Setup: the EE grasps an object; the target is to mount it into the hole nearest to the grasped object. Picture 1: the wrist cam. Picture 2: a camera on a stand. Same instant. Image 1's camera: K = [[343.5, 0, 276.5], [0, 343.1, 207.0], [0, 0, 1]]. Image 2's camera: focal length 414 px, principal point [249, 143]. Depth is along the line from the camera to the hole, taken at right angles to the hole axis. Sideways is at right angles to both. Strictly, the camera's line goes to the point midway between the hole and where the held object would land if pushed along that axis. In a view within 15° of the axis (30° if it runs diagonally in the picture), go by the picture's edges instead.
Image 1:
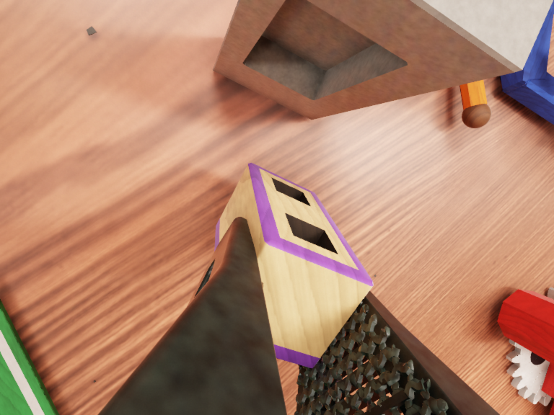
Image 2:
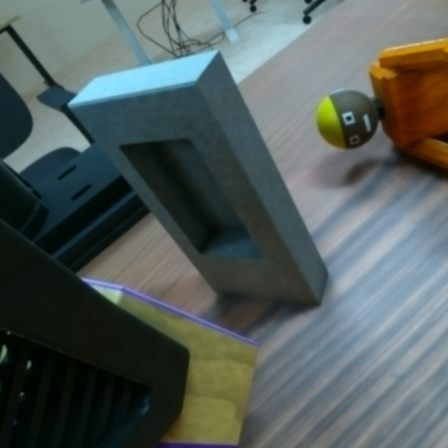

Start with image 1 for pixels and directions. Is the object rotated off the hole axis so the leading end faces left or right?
Right
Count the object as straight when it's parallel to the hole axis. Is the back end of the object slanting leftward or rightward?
It slants leftward.
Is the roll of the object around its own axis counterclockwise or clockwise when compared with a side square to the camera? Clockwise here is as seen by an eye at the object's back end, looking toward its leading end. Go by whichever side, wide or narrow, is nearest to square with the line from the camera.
Clockwise
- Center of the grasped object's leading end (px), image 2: [162, 311]
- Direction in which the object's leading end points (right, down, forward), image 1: [0.47, -0.83, -0.30]
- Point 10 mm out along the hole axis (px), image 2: [183, 226]
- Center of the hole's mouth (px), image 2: [195, 205]
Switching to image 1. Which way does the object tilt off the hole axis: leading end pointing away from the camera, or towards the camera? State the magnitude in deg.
Towards, 15 deg
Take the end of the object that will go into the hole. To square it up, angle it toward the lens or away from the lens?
Away from the lens
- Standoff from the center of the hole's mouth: 43.4 mm
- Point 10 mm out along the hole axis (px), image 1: [294, 93]
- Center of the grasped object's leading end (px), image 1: [299, 209]
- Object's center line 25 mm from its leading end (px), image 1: [263, 269]
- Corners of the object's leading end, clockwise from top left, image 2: [37, 268], [123, 286], [261, 344], [185, 325]
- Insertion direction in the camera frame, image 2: [0.34, -0.67, 0.67]
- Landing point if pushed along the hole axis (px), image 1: [352, 81]
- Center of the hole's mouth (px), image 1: [306, 63]
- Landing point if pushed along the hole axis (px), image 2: [221, 195]
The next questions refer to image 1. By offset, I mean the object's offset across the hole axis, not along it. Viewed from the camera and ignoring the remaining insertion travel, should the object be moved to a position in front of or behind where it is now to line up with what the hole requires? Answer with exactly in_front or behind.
behind
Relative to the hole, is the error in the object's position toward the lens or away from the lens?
Toward the lens
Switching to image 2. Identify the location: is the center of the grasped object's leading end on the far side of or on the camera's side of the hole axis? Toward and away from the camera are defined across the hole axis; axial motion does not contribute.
Camera's side
